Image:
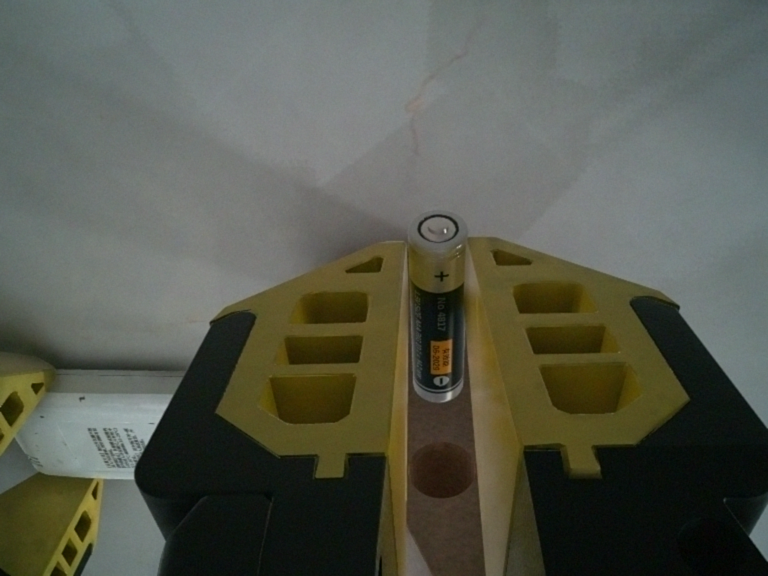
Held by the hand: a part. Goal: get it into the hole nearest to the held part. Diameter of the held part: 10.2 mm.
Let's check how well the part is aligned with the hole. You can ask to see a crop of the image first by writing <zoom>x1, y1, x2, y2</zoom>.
<zoom>250, 156, 670, 576</zoom>
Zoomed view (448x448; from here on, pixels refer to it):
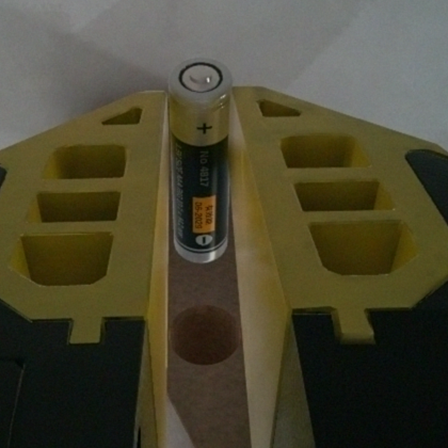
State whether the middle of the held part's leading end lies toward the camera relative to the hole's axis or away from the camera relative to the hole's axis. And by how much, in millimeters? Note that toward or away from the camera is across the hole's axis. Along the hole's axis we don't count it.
toward, 3.2 mm
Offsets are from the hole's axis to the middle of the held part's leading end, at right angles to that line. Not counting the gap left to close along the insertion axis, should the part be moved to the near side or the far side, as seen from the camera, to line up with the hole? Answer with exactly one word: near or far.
far
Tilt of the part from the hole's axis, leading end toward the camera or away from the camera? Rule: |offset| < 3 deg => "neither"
away
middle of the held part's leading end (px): [200, 243]
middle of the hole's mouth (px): [204, 334]
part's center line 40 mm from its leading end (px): [200, 93]
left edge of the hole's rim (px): [168, 335]
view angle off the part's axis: 36 deg
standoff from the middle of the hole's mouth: 34.1 mm
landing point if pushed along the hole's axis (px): [205, 346]
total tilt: 5 deg
